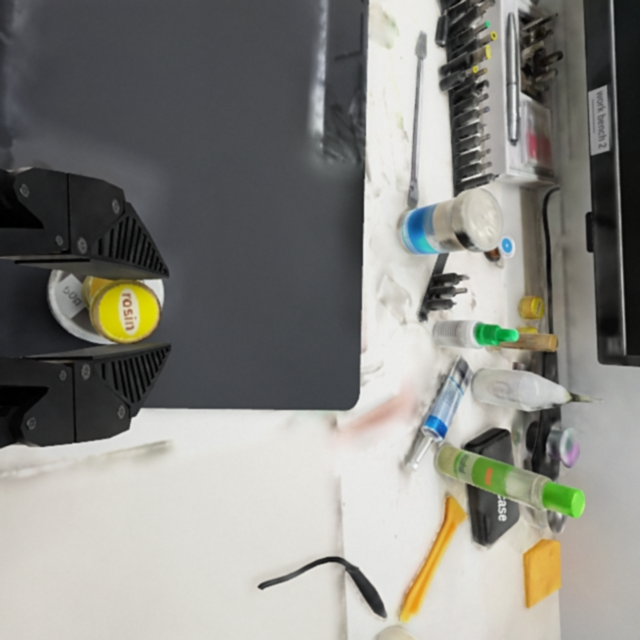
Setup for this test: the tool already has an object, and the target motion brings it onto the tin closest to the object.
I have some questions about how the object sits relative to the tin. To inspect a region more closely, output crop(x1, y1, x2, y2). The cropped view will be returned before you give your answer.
crop(30, 260, 210, 440)
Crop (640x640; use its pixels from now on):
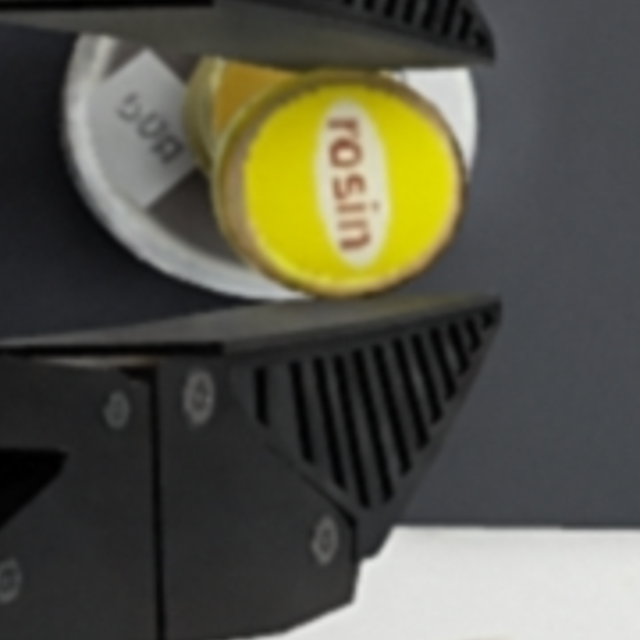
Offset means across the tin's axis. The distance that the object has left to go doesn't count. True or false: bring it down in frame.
False
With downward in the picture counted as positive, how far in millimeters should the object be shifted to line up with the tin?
-11.3 mm
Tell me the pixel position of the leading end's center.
(337, 184)
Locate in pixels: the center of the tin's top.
(306, 113)
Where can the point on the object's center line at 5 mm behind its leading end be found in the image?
(345, 184)
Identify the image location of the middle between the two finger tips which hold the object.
(395, 183)
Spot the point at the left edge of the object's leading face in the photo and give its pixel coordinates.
(210, 182)
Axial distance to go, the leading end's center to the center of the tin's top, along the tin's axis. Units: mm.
Hard to tell when looking along the axis: probably 22 to 48 mm. A side view would settle it.
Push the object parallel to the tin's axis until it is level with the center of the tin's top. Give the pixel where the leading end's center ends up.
(300, 189)
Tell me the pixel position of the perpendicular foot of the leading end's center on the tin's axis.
(343, 99)
